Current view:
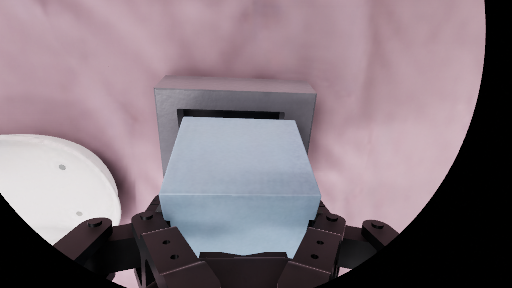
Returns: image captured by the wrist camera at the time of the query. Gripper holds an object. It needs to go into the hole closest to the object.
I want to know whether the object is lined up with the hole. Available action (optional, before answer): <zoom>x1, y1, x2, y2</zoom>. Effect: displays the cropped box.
<zoom>150, 28, 410, 288</zoom>
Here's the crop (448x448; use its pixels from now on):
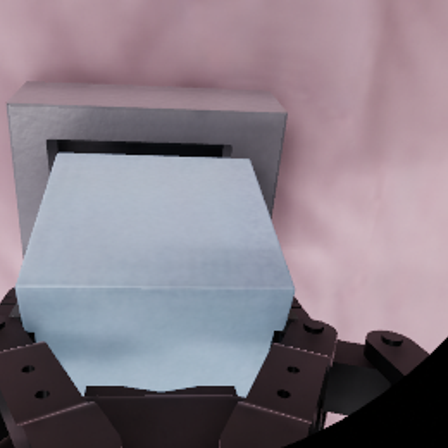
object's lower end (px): (151, 232)
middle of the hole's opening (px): (139, 224)
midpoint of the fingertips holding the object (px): (153, 299)
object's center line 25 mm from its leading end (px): (152, 274)
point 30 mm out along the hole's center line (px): (137, 265)
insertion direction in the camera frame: [-0.06, -0.45, 0.89]
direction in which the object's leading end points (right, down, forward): [-0.06, -0.56, 0.83]
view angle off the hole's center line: 30°
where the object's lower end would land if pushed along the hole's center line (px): (151, 224)

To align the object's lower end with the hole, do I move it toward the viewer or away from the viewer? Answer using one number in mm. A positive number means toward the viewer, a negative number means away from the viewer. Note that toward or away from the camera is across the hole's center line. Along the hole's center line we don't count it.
0.1

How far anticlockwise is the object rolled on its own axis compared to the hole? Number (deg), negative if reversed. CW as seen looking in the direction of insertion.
-1

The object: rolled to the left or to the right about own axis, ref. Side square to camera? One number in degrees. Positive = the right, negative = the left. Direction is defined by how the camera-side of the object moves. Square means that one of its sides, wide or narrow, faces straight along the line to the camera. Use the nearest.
3

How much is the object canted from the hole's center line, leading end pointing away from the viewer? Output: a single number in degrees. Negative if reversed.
-7

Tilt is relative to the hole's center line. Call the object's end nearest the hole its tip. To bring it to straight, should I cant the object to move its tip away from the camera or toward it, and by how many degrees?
Tip away from the camera, 7°
